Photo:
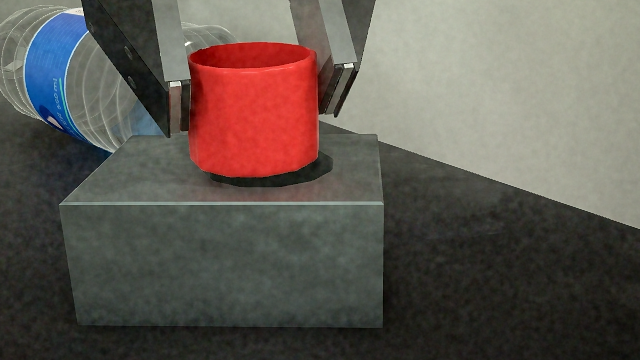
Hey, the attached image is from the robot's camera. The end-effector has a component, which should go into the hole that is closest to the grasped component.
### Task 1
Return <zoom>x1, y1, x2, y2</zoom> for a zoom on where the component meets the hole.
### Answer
<zoom>110, 0, 420, 310</zoom>
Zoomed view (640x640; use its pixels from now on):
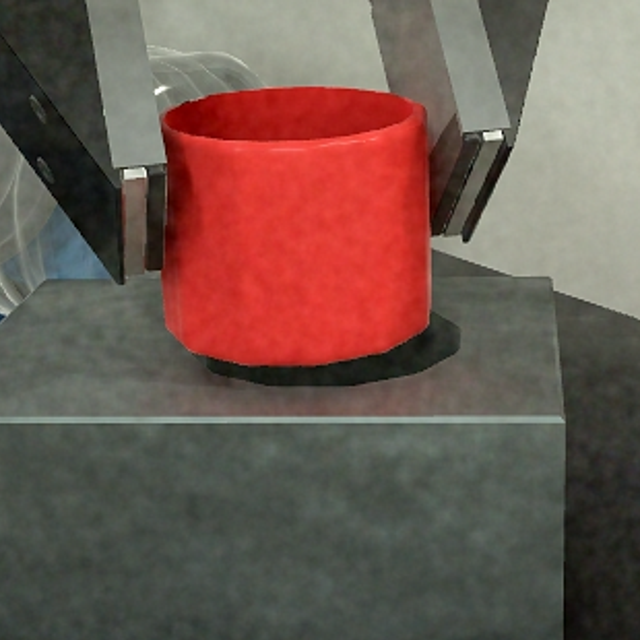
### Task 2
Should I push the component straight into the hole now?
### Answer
Not yet. Swing the component's rear end 3° further from the camera, pivoting on its lower end. Move the component 0.004 m to the right and 0.001 m further from the camera. Then push it straight in.
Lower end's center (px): [300, 321]
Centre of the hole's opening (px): [328, 340]
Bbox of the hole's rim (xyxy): [191, 300, 460, 387]
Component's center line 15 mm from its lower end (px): [294, 214]
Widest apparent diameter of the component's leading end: 266 px
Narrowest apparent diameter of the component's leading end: 94 px
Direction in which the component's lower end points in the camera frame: [0.02, 0.92, 0.39]
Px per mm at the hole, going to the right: 7.3
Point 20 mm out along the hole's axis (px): [321, 196]
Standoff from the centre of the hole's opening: 0.003 m
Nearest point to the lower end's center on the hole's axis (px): [327, 317]
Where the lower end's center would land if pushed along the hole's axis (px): [302, 343]
